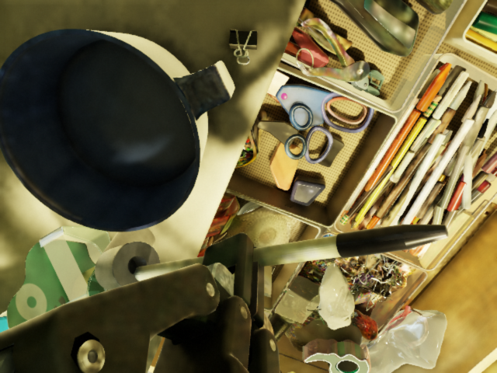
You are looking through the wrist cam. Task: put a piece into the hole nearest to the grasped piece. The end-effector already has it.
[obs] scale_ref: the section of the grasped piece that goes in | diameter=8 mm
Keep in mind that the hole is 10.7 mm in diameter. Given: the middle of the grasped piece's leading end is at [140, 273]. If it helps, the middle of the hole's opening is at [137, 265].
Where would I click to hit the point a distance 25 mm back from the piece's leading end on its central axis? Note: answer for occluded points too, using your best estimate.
[170, 269]
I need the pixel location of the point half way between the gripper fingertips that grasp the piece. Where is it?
[235, 252]
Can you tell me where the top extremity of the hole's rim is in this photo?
[136, 255]
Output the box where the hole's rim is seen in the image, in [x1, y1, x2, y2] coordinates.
[127, 255, 146, 275]
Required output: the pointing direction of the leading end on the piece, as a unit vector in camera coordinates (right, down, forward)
[-0.80, 0.23, 0.56]
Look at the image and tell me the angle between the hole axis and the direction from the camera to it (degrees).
19
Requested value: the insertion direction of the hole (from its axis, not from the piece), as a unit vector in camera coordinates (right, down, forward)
[-0.58, 0.23, 0.78]
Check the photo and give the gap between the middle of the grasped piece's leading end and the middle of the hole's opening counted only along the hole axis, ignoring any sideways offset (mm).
3.5
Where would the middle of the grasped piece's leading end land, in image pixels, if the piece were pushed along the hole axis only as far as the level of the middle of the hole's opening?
[138, 274]
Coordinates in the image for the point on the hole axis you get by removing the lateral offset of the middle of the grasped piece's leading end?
[139, 265]
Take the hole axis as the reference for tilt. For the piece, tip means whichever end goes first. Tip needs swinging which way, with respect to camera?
Away from the camera.
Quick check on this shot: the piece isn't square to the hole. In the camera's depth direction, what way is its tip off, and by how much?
Toward the camera, 18°
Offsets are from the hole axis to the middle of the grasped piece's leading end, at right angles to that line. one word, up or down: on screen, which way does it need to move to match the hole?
up
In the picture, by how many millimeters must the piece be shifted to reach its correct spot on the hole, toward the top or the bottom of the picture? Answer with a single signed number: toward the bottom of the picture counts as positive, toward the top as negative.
-4.7 mm
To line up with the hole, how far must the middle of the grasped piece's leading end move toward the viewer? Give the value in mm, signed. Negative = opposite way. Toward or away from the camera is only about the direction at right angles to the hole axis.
0.0
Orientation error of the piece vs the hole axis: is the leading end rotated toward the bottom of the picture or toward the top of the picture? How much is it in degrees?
0°
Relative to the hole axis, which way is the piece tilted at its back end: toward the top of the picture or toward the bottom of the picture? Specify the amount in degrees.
0°
